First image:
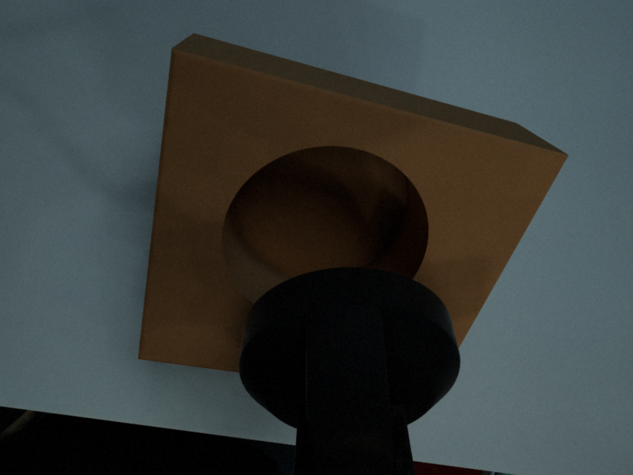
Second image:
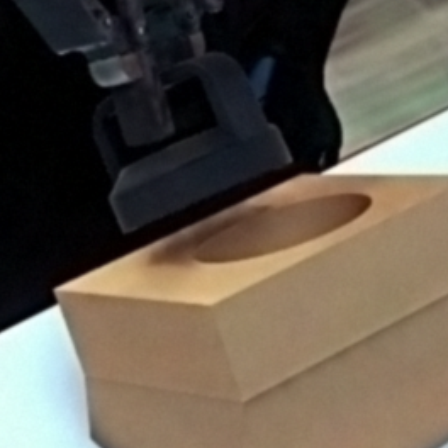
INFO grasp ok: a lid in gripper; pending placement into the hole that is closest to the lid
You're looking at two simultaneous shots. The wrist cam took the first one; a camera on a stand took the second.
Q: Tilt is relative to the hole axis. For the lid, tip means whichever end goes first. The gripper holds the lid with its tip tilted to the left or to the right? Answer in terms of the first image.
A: The tip is tilted to the right.
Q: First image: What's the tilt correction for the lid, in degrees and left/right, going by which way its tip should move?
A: 6° left
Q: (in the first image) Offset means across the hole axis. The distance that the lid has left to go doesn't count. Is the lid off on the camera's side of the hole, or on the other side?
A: the other side
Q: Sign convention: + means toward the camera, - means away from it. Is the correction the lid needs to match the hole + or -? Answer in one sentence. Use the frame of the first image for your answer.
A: The correction is +.
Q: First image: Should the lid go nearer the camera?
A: Yes
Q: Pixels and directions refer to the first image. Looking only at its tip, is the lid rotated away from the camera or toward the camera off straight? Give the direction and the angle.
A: Toward the camera, 11°
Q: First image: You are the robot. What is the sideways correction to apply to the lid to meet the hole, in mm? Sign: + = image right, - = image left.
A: -0.9 mm
